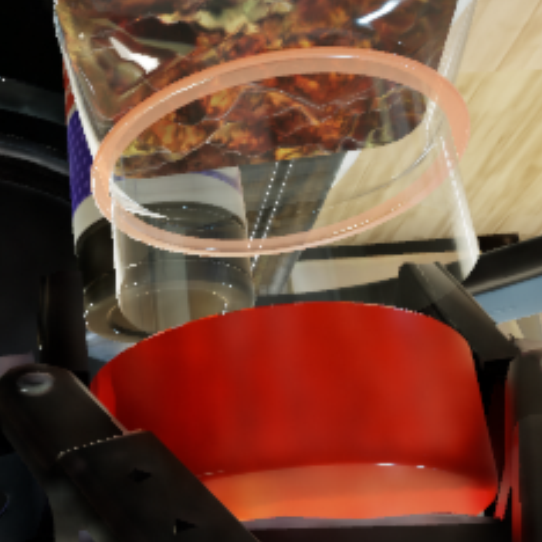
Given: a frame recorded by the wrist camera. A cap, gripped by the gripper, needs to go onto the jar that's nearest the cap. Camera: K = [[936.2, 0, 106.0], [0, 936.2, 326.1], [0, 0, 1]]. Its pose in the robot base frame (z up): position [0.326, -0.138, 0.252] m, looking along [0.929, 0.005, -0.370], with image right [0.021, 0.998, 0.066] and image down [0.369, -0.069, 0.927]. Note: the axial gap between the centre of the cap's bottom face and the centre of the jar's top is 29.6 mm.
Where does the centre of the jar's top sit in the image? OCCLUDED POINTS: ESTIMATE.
x=276, y=177
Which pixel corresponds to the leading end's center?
x=274, y=388
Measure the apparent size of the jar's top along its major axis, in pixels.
385 px
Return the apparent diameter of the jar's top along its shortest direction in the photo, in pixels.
190 px
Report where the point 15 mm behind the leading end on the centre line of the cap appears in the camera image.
x=287, y=486
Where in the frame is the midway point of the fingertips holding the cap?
x=232, y=309
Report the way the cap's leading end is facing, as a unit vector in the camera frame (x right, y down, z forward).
[-0.04, -0.89, 0.44]
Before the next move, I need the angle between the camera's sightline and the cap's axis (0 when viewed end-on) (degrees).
68 degrees
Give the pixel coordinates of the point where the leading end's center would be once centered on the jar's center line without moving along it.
x=305, y=363
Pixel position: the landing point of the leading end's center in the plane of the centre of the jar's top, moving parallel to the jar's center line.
x=249, y=213
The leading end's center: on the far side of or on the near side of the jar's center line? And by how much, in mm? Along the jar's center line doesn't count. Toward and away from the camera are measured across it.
Far side, 10.1 mm
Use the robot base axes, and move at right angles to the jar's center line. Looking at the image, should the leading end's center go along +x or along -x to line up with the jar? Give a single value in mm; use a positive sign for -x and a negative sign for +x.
10.9
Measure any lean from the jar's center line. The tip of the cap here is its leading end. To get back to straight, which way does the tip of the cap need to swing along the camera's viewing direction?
Toward the camera
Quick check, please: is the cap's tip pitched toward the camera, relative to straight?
No
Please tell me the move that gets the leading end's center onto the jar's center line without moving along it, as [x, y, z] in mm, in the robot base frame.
[-10.9, 2.7, 0.0]
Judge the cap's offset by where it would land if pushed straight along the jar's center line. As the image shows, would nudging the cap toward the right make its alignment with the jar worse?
No
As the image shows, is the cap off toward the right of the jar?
No
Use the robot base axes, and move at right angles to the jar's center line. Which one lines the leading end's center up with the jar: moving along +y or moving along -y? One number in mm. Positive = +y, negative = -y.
2.7
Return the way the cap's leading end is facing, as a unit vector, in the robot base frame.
[0.08, 0.02, -1.00]
